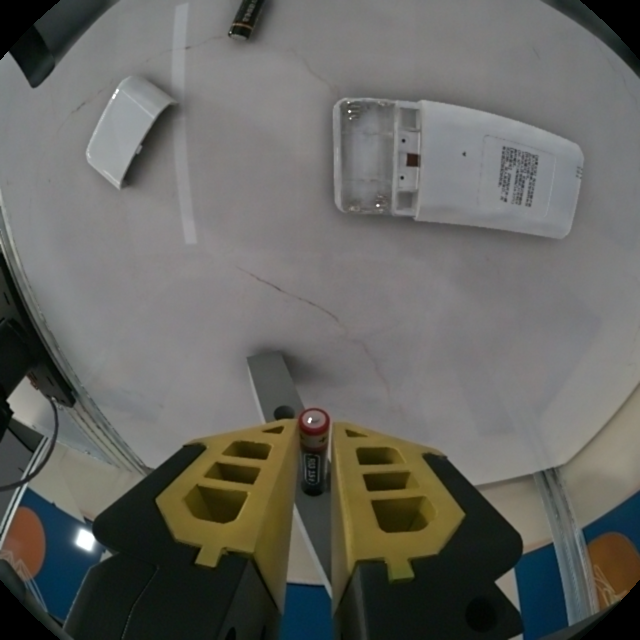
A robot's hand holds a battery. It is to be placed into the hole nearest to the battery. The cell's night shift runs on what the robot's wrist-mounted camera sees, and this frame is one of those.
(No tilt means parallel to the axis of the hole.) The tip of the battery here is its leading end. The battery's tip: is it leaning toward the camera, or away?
toward
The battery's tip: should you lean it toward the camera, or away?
away
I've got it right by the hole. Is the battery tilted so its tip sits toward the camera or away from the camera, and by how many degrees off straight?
Tip toward the camera, 4°
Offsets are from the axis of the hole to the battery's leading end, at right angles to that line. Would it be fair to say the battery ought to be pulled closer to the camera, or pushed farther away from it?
pulled
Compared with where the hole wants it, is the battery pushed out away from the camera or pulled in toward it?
Pushed out
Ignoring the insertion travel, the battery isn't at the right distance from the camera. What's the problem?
It's too far from the camera.
